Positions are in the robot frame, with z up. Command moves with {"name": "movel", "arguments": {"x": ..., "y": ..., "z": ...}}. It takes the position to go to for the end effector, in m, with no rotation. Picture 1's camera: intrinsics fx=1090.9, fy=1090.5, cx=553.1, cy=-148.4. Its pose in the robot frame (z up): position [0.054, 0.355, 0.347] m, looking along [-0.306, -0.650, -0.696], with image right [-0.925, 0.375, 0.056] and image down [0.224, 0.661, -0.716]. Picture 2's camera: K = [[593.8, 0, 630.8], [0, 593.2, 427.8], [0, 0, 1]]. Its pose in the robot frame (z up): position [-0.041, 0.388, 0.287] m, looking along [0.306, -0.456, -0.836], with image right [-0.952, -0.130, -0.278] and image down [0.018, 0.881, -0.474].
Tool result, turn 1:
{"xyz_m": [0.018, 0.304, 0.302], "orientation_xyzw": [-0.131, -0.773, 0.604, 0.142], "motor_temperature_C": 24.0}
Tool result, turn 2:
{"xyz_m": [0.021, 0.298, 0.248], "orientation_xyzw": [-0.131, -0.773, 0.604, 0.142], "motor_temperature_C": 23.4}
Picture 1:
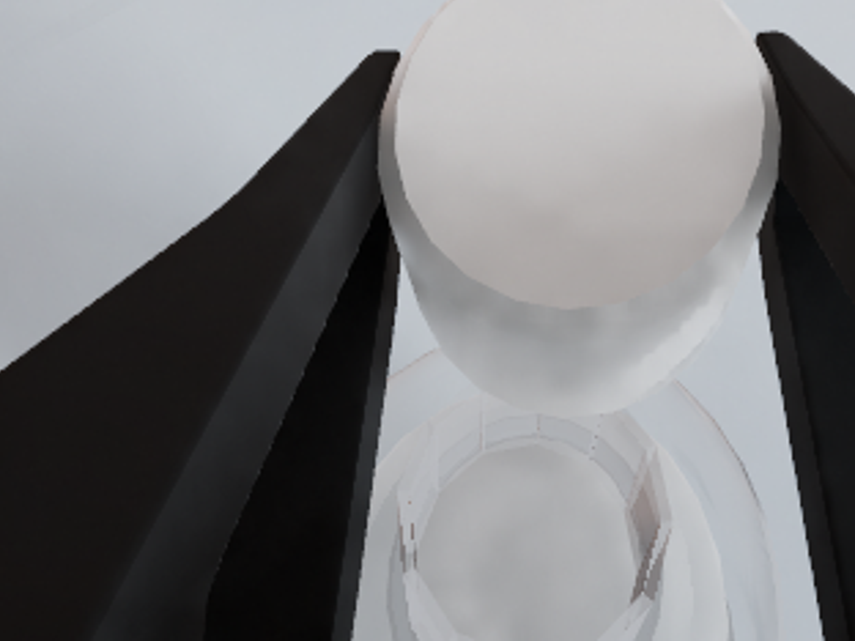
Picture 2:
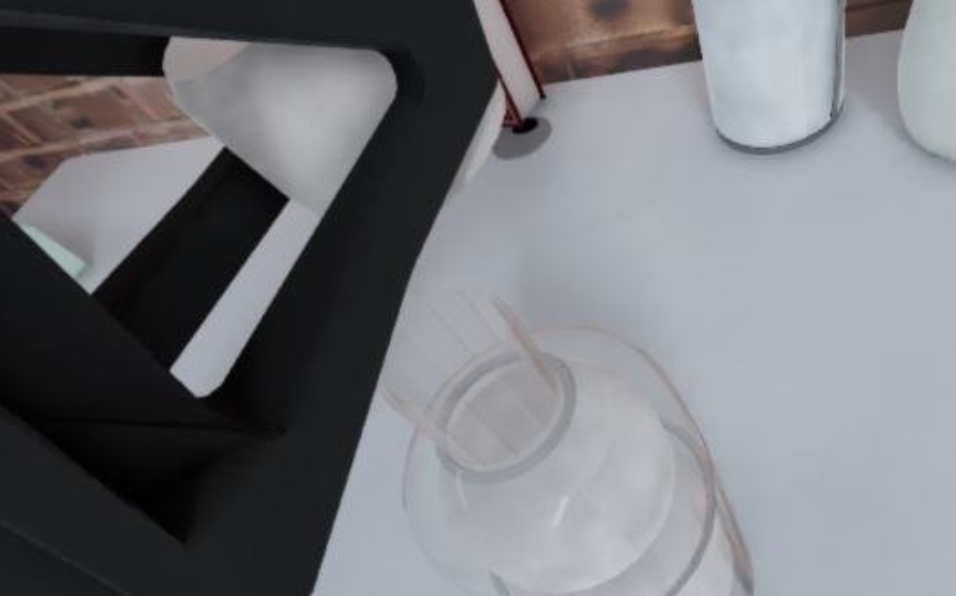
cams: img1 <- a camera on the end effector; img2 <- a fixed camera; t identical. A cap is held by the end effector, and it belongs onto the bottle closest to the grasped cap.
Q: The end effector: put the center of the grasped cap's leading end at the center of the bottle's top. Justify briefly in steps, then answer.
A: Now at [0.021, 0.298, 0.248]
Move by [0.010, 0.016, -0.033]
x: 0.021 + 0.010 = 0.031
y: 0.298 + 0.016 = 0.314
z: 0.248 - 0.033 = 0.215
=> {"name": "movel", "arguments": {"x": 0.031, "y": 0.314, "z": 0.215}}
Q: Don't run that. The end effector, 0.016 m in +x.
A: {"name": "movel", "arguments": {"x": 0.037, "y": 0.298, "z": 0.248}}
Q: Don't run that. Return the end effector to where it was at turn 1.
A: {"name": "movel", "arguments": {"x": 0.018, "y": 0.304, "z": 0.302}}
